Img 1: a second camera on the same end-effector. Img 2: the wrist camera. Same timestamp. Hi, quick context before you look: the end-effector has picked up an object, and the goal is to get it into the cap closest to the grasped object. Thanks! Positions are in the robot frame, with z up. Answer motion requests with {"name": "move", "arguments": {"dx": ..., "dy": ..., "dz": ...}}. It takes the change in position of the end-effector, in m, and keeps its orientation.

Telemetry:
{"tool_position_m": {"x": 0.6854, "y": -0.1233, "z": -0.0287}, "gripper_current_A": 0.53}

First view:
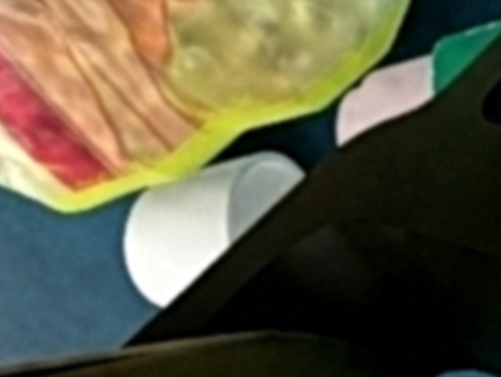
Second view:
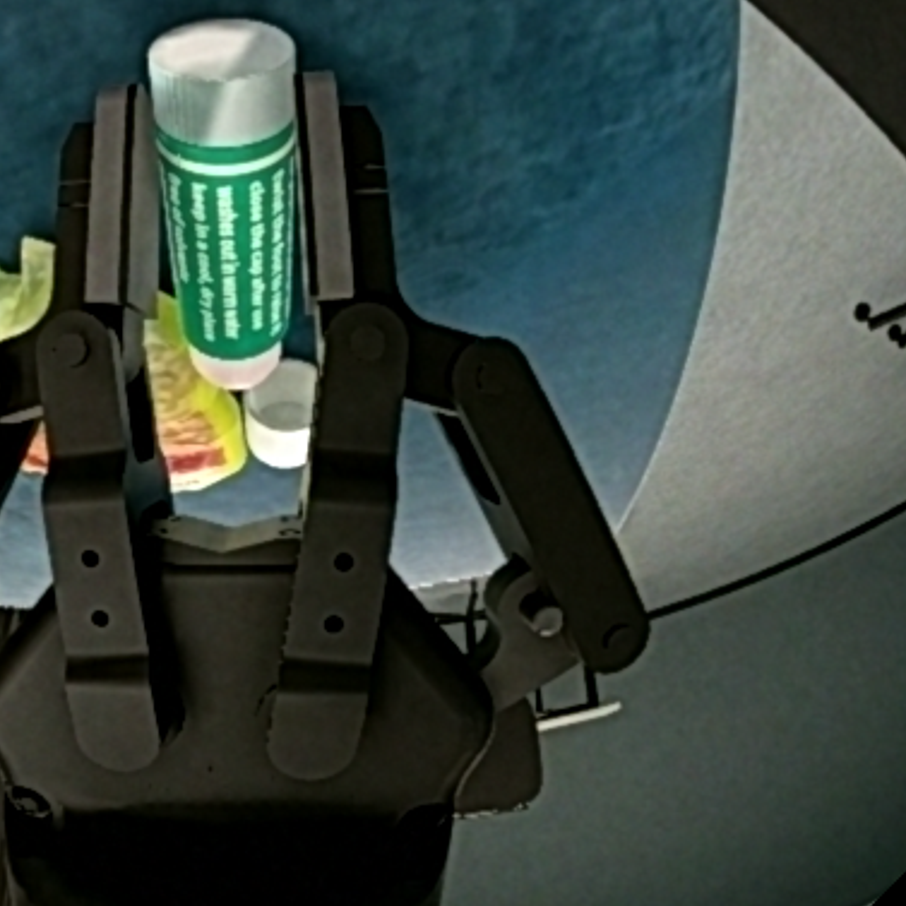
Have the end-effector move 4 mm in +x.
{"name": "move", "arguments": {"dx": 0.0040, "dy": 0.0000, "dz": 0.0000}}
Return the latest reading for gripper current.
0.53 A
